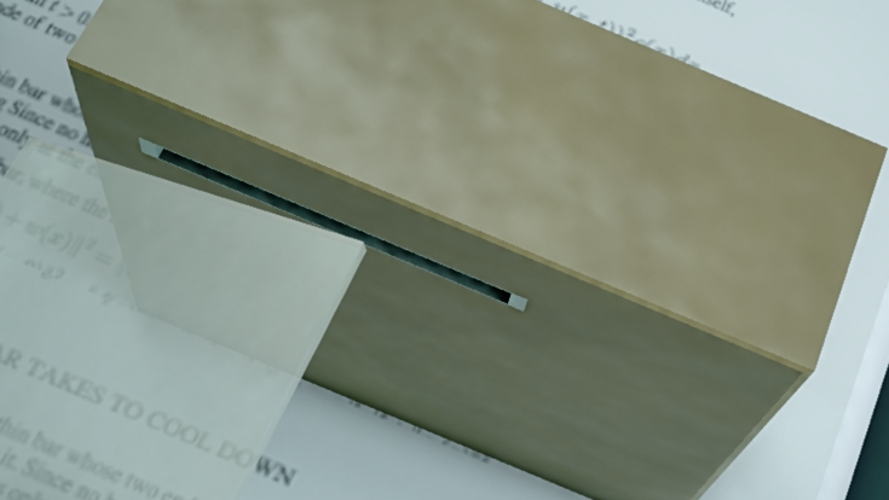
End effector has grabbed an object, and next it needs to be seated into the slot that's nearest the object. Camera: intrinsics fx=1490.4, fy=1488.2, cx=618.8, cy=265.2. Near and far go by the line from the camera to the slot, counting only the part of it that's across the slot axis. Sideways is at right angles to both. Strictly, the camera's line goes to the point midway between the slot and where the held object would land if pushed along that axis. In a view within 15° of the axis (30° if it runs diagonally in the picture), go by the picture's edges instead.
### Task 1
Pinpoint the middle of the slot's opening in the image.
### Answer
(333, 225)

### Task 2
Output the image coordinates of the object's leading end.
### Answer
(194, 192)

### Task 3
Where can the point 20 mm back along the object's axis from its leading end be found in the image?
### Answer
(108, 340)

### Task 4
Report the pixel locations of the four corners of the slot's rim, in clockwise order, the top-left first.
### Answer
(155, 144), (511, 293), (507, 304), (157, 157)

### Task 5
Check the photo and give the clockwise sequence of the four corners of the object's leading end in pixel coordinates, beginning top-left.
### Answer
(29, 137), (363, 241), (366, 250), (36, 146)

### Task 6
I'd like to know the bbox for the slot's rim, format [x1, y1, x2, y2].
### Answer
[155, 144, 511, 304]

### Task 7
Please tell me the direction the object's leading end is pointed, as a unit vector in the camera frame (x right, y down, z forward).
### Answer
[0.34, -0.83, 0.45]

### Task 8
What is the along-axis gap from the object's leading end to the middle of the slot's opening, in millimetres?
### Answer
3

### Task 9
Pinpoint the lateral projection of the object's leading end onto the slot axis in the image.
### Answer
(321, 248)

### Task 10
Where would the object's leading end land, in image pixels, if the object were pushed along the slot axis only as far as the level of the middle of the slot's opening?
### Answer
(208, 169)

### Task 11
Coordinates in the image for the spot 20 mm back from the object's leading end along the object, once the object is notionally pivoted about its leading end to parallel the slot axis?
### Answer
(109, 341)

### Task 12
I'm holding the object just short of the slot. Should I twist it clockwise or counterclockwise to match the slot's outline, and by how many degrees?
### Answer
Clockwise, 13 degrees.

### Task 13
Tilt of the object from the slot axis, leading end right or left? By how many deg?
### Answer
0°
